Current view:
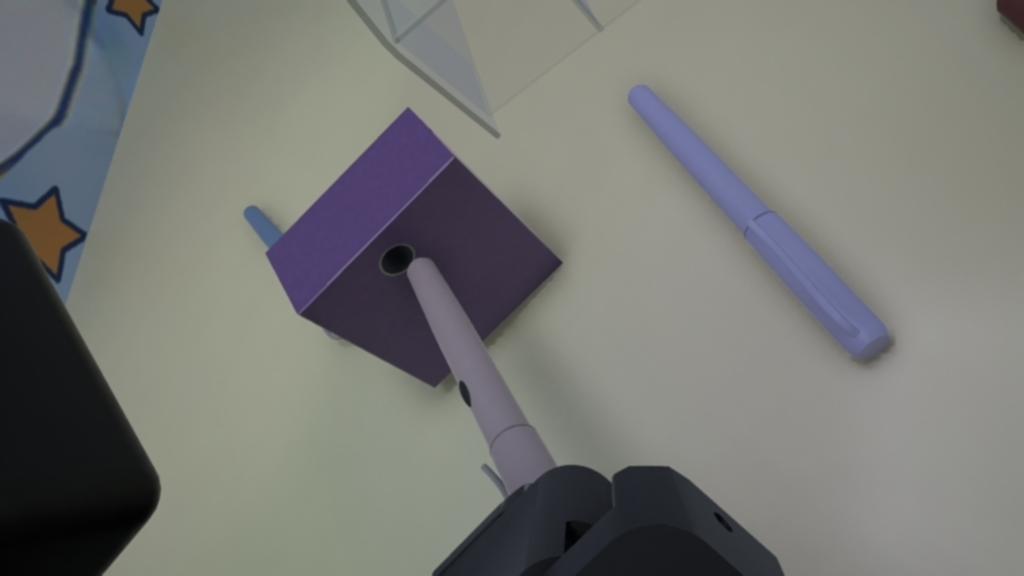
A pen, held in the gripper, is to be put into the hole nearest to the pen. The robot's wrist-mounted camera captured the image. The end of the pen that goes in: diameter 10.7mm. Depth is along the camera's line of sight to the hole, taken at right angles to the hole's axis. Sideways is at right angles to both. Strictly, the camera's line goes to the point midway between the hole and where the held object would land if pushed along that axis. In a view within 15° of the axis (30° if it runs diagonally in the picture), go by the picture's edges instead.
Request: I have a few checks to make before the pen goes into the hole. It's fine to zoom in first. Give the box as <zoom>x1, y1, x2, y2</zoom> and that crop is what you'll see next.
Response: <zoom>350, 210, 500, 360</zoom>
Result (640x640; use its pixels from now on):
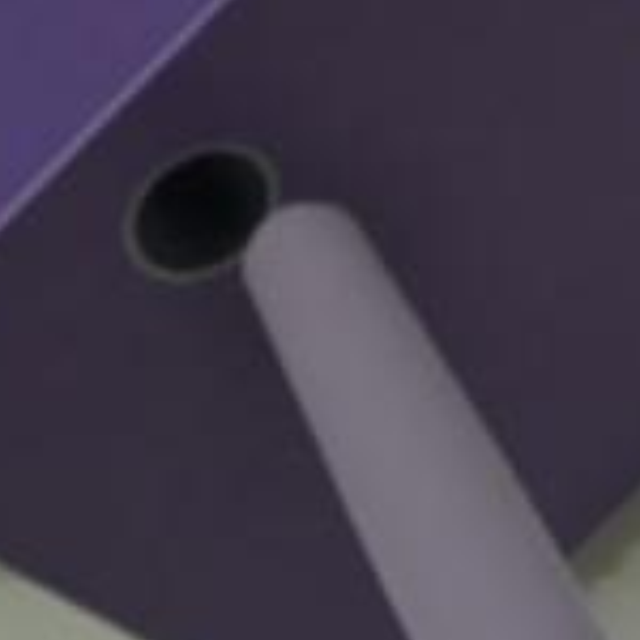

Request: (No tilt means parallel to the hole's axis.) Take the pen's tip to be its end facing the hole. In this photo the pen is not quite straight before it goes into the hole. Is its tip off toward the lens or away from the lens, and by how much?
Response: Away from the lens, 9°

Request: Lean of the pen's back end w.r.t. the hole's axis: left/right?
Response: Left

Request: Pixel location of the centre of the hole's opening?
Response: (202, 212)

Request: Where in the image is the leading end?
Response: (297, 244)

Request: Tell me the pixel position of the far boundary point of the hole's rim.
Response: (234, 255)

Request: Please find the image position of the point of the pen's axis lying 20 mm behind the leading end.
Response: (372, 385)

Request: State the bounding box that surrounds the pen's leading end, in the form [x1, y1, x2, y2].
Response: [239, 193, 354, 294]

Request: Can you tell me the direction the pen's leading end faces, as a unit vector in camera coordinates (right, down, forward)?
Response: [-0.37, -0.55, 0.75]

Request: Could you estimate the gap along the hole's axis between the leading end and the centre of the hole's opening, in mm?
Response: 7.6

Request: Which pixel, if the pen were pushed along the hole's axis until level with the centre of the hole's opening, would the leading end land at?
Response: (257, 190)
